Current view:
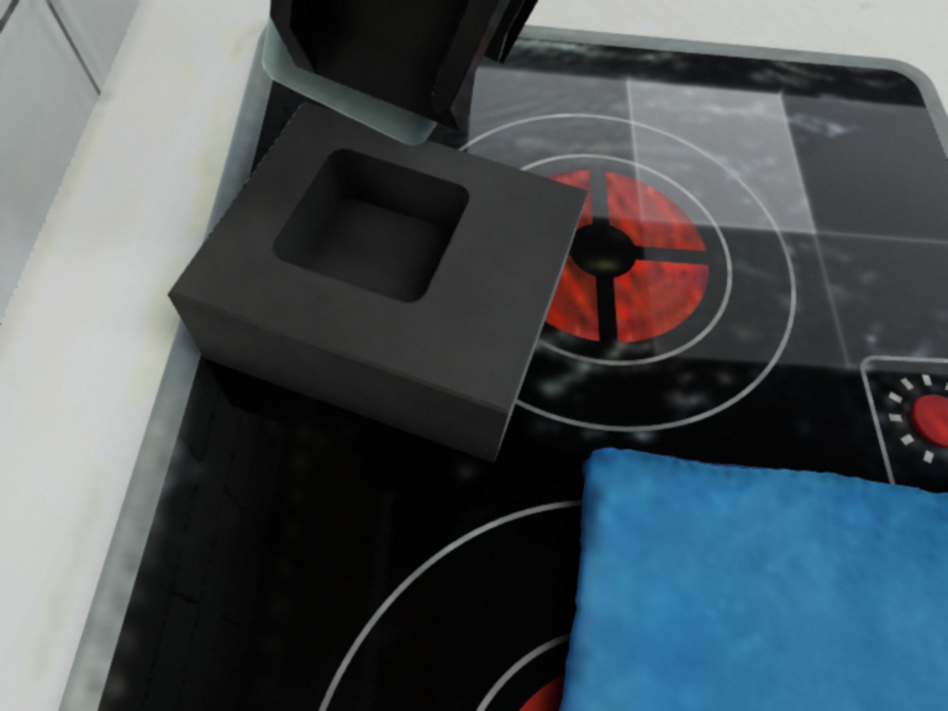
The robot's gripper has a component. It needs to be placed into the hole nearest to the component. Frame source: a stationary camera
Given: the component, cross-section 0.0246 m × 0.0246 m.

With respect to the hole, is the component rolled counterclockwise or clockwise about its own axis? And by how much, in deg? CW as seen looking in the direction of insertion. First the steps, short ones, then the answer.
Across its leading end, its midline runs from (292, 48) to (440, 121)
Matched to the hole, that would run from (293, 48) to (440, 122)
So it's rolled about 2° counterclockwise
=> counterclockwise, 2°
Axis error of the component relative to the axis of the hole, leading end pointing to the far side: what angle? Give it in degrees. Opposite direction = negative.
-12
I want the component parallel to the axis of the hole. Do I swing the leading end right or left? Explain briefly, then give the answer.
Leading end at (367, 85)
10 mm back along its center line: (385, 20)
If it were straight, that would be at (362, 25)
The difference has a component of 23.1 px right
At about 7.29 px/mm, that's 23.1 / 7.29 = 3.2 mm
Its top leans asin(3.2 / 10) = 19° that way, so its leading end points left
=> right
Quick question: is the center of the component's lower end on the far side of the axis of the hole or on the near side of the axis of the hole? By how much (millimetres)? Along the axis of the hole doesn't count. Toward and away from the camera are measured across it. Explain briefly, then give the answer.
Leading end at (367, 85), hole at (374, 220)
Gap along the axis ≈ 31.5 mm
Pushed straight in, it lands at (377, 222)
Its miss has a component of 1.7 px to the near side
Scale that way ≈ 4.14 px/mm
Offset = 1.7 / 4.14 = 0.4 mm
=> near side, 0.4 mm
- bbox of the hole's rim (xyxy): [265, 144, 474, 307]
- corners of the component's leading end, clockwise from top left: (254, 77), (324, 24), (460, 92), (417, 156)
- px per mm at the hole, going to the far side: 4.1
